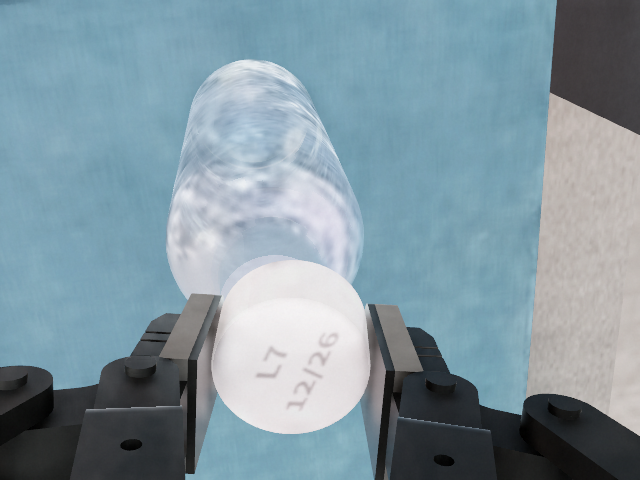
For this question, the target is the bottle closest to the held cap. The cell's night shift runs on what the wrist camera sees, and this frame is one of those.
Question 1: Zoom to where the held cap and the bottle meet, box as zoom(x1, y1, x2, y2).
zoom(180, 140, 470, 430)
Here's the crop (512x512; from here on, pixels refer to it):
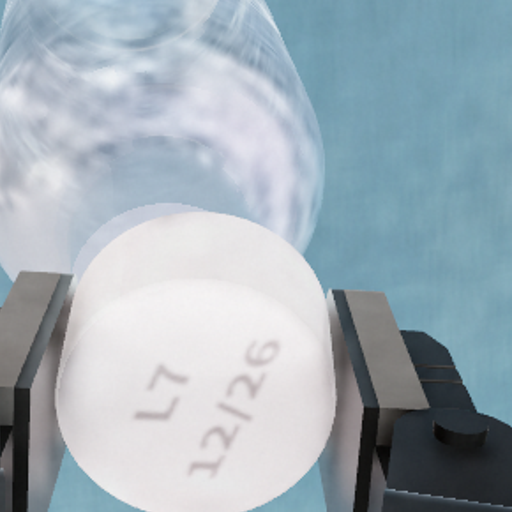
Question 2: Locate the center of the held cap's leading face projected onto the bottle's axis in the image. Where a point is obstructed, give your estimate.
[174, 354]
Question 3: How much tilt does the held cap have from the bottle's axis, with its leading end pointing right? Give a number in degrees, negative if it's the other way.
6
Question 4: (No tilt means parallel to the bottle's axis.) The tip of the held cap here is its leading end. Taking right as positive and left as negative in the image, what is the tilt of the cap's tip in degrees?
6°
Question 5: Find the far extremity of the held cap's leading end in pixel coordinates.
[215, 435]
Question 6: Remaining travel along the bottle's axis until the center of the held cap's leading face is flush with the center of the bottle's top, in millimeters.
17.0 mm
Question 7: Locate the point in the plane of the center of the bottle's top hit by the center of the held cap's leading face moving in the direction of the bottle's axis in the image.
[188, 265]
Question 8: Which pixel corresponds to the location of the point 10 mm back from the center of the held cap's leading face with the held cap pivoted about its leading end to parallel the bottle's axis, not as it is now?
[207, 371]
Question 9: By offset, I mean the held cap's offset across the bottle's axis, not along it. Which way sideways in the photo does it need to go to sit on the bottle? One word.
left
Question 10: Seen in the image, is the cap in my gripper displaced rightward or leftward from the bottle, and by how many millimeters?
Rightward, 3.7 mm
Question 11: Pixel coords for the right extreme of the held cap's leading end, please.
[328, 313]
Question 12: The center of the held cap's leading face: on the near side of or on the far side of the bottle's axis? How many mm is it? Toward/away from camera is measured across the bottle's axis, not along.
3.1 mm to the near side
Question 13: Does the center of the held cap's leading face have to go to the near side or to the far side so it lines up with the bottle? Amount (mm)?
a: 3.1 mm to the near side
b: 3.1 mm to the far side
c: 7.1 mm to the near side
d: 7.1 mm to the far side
b
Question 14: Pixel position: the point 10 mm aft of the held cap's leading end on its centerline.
[198, 371]
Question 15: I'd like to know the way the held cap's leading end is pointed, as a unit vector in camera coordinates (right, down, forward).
[-0.02, -0.39, 0.92]
